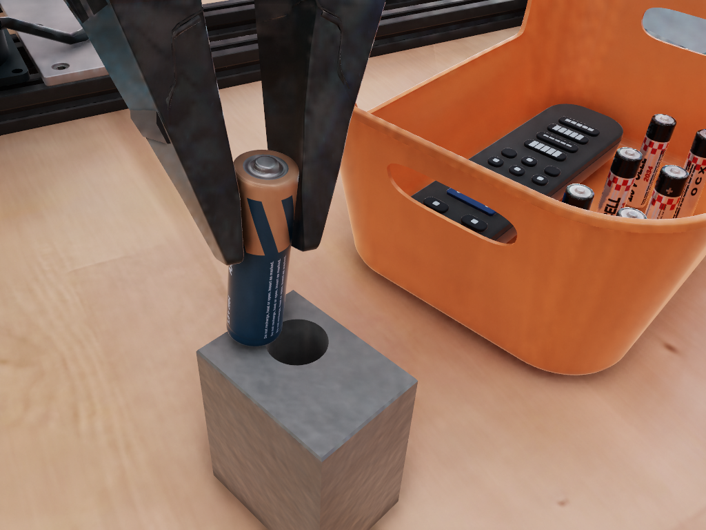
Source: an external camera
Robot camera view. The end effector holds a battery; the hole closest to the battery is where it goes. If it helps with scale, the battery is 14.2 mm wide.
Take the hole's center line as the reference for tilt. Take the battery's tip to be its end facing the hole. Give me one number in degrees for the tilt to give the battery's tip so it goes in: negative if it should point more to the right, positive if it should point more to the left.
-5°
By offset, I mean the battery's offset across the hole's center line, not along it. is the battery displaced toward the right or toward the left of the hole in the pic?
toward the left
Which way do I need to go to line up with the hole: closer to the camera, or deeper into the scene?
Closer to the camera.
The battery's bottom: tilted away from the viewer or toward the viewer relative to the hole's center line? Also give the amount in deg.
Away, 1°
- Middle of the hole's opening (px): (297, 341)
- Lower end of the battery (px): (254, 327)
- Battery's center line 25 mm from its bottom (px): (259, 252)
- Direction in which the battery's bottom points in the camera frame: [-0.14, 0.75, 0.65]
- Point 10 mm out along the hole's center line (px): (297, 313)
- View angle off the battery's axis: 43°
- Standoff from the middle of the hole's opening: 1 mm
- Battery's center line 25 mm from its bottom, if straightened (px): (249, 251)
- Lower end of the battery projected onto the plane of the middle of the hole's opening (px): (254, 330)
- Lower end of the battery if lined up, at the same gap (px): (297, 337)
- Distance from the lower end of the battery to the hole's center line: 12 mm
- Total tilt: 5°
